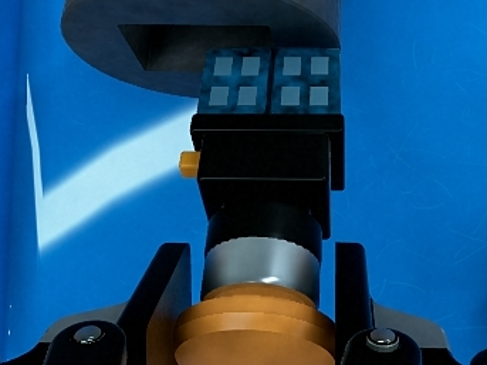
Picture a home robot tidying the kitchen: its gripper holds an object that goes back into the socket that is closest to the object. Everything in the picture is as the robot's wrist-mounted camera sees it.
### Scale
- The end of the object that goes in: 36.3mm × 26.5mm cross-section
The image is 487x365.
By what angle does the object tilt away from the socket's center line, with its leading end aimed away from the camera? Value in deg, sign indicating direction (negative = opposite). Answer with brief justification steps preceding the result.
If it were straight, the object would be seen about 66° from end-on
It's seen about 49° from end-on
Its tail end leans 66 - 49 = 17° nearer to the camera, so its leading end points further from the camera
Answer: 17
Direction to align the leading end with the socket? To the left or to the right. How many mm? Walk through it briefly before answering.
Leading end at [277, 65], socket at [202, 50]
Gap along the axis ≈ 3.1 mm
Pushed straight in, it lands at [278, 55]
Its miss has a component of 75.7 px to the right
Scale that way ≈ 3.64 px/mm
Offset = 75.7 / 3.64 = 20.8 mm
Answer: left, 20.8 mm
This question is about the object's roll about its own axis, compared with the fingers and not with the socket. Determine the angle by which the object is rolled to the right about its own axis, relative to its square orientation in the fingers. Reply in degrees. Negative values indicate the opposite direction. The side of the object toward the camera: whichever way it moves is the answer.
-1
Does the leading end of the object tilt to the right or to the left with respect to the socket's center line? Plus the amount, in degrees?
right, 2°
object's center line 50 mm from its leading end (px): [264, 233]
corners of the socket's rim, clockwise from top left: [115, 24], [269, 25], [279, 73], [144, 71]
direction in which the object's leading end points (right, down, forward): [0.04, -0.72, 0.69]
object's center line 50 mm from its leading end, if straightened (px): [266, 253]
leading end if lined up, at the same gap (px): [201, 60]
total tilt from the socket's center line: 17°
